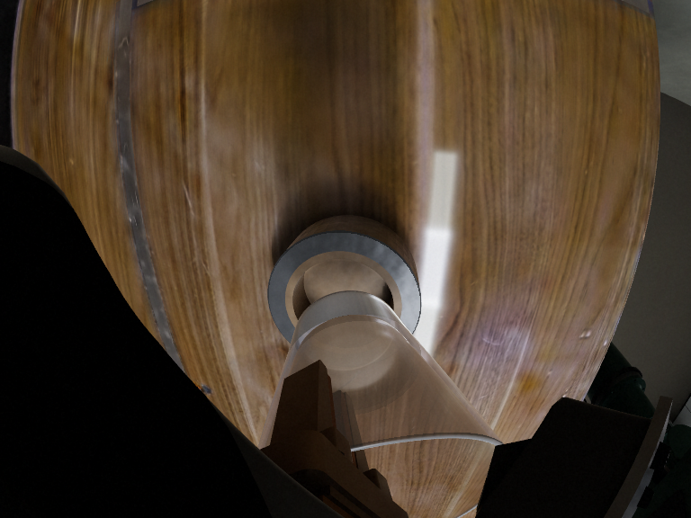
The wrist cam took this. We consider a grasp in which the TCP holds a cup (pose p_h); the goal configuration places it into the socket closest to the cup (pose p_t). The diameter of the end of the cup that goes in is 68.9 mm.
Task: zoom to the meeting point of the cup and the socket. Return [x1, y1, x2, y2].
[230, 188, 560, 518]
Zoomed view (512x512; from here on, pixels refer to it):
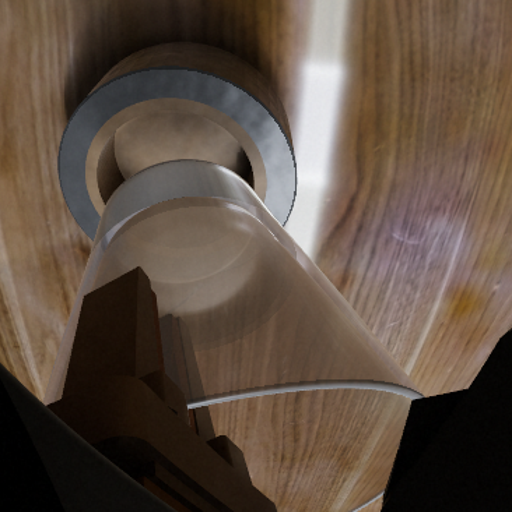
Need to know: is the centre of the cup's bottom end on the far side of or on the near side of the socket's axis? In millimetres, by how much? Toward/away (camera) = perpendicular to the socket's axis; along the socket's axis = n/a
near side, 6.9 mm
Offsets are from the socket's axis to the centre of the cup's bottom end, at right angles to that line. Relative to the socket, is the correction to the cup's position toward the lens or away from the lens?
Away from the lens
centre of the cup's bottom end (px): (181, 226)
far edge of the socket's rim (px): (159, 245)
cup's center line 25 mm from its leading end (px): (189, 271)
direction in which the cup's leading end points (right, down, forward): [-0.11, -0.40, 0.91]
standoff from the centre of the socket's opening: 40.0 mm
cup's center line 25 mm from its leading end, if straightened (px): (171, 269)
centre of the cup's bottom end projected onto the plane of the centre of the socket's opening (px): (192, 175)
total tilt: 14 degrees
